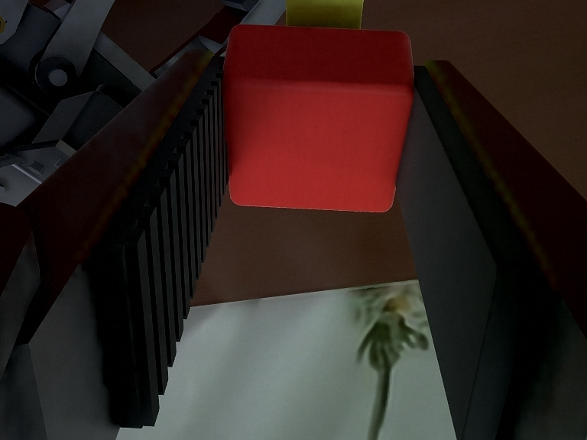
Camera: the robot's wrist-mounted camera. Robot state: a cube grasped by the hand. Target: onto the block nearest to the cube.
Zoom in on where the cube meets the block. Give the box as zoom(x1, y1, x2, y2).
zoom(150, 0, 430, 280)
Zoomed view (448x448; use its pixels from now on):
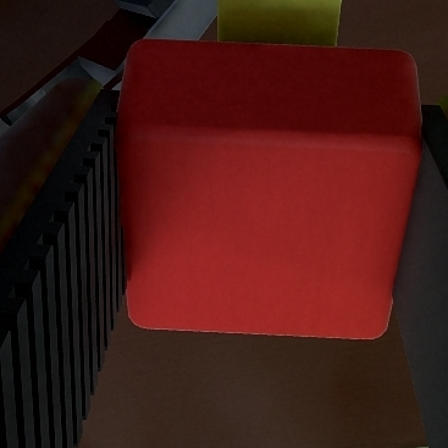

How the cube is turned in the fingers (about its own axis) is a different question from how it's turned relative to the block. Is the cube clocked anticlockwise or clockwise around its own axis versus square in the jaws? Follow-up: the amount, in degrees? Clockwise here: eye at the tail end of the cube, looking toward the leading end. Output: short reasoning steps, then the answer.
Across its leading end, its midline runs from [134, 145] to [398, 157]
Square in the fingers, that would run from [134, 145] to [397, 157]
So it's rolled about 0°
Final answer: 0°

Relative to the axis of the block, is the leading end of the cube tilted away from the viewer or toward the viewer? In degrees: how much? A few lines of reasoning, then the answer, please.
If it were straight, the cube would be seen about 40° from end-on
It's seen about 41° from end-on
Its tail end leans 41 - 40 = 1° away from the viewer, so its leading end points toward the viewer
Final answer: Toward, 1°

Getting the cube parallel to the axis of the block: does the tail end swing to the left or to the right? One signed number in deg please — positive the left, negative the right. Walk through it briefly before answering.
Leading end at [266, 151]
10 mm back along its center line: [263, 213]
If it were straight, that would be at [261, 212]
The difference has a component of 2.2 px to the right
At about 9.38 px/mm, that's 2.2 / 9.38 = 0.2 mm
Its tail end leans asin(0.2 / 10) = 1° that way, so its leading end points to the left
Final answer: +1

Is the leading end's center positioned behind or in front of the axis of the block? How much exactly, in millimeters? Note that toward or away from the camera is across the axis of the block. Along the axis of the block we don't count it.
Behind, 2.5 mm

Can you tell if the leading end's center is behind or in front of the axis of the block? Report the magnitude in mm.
Behind, 2.5 mm

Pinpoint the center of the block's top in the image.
[273, 96]

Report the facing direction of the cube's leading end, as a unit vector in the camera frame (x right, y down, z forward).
[0.05, -0.79, 0.62]

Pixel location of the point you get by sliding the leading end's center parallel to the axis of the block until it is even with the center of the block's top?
[268, 113]
